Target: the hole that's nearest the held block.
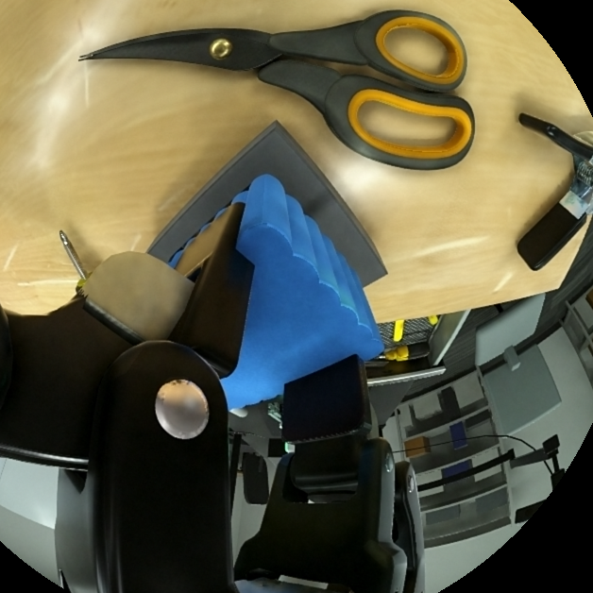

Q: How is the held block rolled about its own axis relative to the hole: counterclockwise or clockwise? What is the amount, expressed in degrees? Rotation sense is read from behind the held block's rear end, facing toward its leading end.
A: 0°
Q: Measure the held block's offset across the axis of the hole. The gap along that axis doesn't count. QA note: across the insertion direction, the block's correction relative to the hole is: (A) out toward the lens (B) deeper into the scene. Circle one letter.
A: B
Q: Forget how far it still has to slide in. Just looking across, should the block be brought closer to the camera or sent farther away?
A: farther away
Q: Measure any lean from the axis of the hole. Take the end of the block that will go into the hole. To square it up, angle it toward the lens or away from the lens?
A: Toward the lens
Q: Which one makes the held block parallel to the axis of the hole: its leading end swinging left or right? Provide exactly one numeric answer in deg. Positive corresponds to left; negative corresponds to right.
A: -1
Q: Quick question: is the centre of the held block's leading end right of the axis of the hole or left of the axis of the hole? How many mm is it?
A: right, 0.5 mm
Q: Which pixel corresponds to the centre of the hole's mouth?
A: (246, 261)
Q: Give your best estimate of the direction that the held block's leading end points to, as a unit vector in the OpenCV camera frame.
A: [0.06, -0.61, 0.79]
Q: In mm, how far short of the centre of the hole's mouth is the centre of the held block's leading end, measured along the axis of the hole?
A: 30.3 mm
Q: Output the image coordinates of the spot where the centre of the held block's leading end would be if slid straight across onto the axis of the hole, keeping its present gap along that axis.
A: (236, 312)
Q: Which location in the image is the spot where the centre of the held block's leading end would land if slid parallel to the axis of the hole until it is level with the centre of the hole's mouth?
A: (252, 236)
